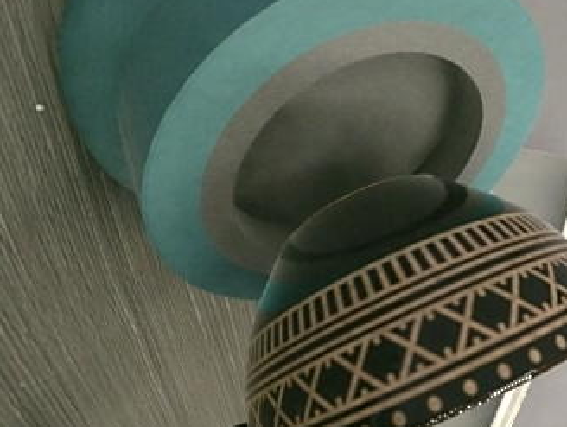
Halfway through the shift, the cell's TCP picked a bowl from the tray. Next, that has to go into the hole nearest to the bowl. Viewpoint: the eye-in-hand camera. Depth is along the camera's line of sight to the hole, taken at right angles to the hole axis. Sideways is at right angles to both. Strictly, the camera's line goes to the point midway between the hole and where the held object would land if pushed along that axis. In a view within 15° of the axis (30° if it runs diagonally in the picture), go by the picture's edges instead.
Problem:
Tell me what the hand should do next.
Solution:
Tilt the bowl's rear end 5.4 degrees to the right and 13.8 degrees nearer to the camera, pivoting on its leading end. Shift the bowl 9.4 mm to the right and 10.0 mm nearer to the camera. Then push it straight in.
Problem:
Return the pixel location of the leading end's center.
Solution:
(362, 220)
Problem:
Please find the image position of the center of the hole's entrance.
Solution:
(366, 169)
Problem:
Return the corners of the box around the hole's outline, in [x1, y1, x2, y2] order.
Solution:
[232, 52, 482, 258]
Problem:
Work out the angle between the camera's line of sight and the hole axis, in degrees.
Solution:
53.7 degrees
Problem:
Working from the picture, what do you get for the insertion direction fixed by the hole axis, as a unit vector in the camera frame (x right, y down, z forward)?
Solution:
[-0.37, -0.80, 0.47]
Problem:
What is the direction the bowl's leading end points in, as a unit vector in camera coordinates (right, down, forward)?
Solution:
[-0.38, -0.90, 0.23]
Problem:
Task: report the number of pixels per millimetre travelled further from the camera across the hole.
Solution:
2.0
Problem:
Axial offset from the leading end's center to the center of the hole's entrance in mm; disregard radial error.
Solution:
8.2 mm
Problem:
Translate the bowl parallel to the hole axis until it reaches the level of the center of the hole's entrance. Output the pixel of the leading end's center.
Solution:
(350, 201)
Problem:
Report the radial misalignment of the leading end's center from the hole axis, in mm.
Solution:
13.7 mm
